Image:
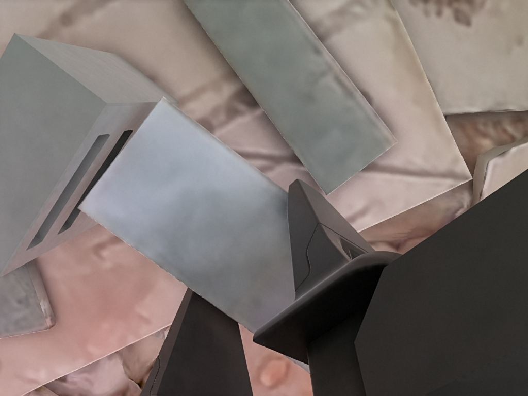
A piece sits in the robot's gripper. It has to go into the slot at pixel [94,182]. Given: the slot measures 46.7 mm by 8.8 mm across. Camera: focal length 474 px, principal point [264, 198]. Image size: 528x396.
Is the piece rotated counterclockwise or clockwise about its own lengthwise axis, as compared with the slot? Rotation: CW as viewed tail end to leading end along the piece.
clockwise
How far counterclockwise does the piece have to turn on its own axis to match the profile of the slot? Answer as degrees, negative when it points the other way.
+13
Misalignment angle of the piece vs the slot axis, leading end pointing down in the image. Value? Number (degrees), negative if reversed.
+1
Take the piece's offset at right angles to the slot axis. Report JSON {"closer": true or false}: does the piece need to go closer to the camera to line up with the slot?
{"closer": false}
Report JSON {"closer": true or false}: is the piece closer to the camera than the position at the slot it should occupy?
{"closer": true}
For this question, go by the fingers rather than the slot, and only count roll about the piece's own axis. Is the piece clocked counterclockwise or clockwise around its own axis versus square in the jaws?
clockwise
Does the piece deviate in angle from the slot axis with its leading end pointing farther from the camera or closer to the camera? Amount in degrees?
1° closer
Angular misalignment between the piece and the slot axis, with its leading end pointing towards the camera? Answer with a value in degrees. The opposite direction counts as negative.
+1
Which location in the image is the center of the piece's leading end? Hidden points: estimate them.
[121, 151]
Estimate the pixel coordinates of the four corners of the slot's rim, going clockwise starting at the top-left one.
[123, 131], [134, 129], [69, 228], [56, 235]
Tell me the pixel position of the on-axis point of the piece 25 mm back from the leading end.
[183, 197]
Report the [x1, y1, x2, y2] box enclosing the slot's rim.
[56, 129, 134, 235]
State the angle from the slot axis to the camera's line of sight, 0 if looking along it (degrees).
75
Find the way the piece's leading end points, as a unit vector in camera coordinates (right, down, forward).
[-0.80, -0.59, -0.04]
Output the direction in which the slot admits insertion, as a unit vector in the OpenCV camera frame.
[-0.80, -0.60, -0.02]
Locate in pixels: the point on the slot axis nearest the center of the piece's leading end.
[105, 190]
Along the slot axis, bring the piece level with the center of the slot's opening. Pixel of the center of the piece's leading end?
[110, 143]
